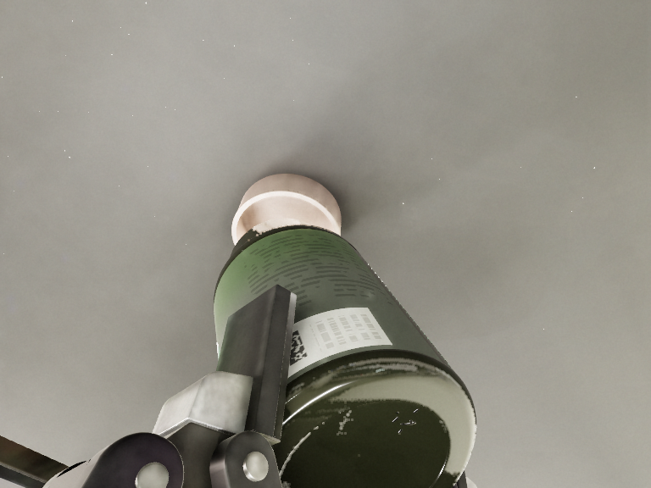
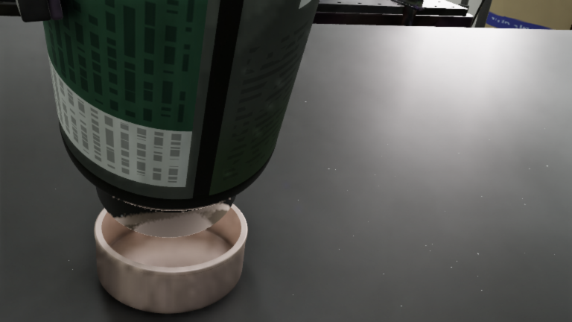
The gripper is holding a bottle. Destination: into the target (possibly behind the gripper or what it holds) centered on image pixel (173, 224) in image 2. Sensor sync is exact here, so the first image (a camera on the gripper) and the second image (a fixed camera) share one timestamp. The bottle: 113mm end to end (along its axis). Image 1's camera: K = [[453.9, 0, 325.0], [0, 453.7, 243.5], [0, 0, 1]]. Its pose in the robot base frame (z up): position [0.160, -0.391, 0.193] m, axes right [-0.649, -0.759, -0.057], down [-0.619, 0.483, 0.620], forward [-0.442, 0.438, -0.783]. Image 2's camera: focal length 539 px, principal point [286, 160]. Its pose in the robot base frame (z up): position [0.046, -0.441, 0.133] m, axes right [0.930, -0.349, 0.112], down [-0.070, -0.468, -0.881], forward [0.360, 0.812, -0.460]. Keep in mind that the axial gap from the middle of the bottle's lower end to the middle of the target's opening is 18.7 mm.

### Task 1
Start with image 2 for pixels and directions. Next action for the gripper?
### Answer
Tilt the bottle's tail end 2° to the left and 23° further from the camera, pivoting on its leading end. Move the bottle 1.8 mm to the right and 1.1 mm nearer to the camera. Then guide it straight in.
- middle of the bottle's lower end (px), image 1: [281, 266]
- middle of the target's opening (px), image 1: [286, 238]
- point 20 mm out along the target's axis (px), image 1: [280, 264]
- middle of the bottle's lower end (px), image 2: [168, 177]
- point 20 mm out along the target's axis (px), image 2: [174, 176]
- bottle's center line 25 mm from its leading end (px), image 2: [172, 129]
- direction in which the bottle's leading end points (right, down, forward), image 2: [-0.21, 0.62, 0.75]
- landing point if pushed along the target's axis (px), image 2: [168, 222]
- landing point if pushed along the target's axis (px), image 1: [286, 241]

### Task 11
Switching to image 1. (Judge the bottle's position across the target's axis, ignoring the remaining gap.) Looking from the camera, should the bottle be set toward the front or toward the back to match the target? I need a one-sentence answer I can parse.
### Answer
It should be set toward the front.

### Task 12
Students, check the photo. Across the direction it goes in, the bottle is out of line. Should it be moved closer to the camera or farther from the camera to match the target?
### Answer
Closer
